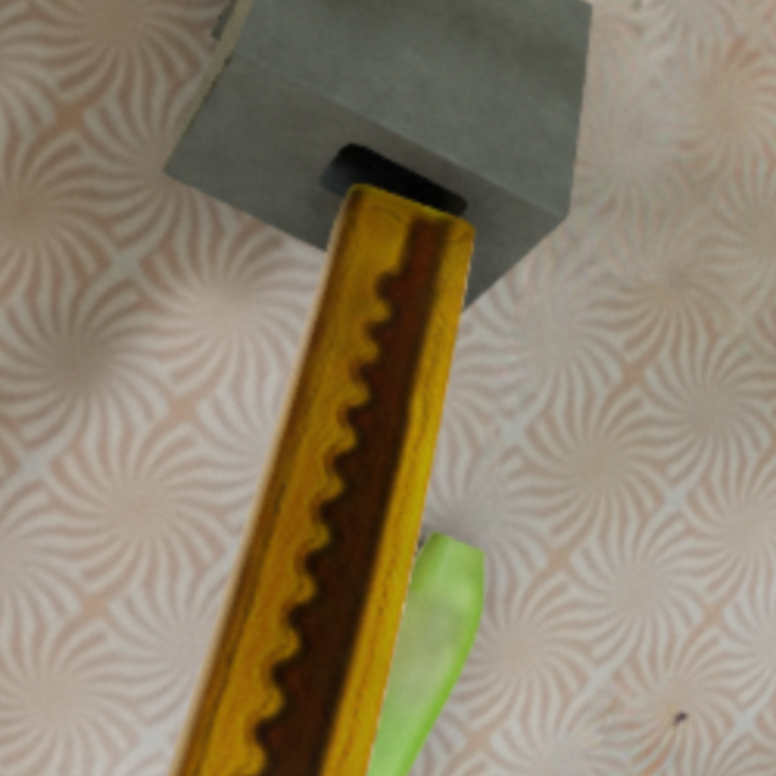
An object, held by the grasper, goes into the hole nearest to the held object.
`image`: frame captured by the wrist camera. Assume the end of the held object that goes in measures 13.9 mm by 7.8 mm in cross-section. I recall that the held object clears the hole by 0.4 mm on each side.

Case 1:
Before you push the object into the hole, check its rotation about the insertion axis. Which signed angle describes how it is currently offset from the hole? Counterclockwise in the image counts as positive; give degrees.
+10°
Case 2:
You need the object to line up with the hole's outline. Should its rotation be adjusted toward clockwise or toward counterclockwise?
It should be adjusted toward clockwise.
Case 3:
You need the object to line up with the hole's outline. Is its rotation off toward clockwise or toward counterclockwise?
It's off toward counterclockwise.
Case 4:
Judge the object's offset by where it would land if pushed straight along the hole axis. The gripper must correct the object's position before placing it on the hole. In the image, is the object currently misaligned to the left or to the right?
To the right
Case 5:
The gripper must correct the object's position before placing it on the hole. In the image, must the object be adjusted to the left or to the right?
To the left
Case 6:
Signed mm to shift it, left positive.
2.1 mm
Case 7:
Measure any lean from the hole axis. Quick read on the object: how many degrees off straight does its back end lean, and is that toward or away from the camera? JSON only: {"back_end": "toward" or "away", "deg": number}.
{"back_end": "toward", "deg": 5}
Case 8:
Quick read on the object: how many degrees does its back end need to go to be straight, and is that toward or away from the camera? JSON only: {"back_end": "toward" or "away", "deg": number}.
{"back_end": "away", "deg": 5}
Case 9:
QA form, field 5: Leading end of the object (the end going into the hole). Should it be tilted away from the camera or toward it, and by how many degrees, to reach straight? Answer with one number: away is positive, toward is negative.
-5°
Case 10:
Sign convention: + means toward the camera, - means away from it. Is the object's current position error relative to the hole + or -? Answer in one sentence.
The error is -.
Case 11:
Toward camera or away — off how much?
2.1 mm away from the camera.
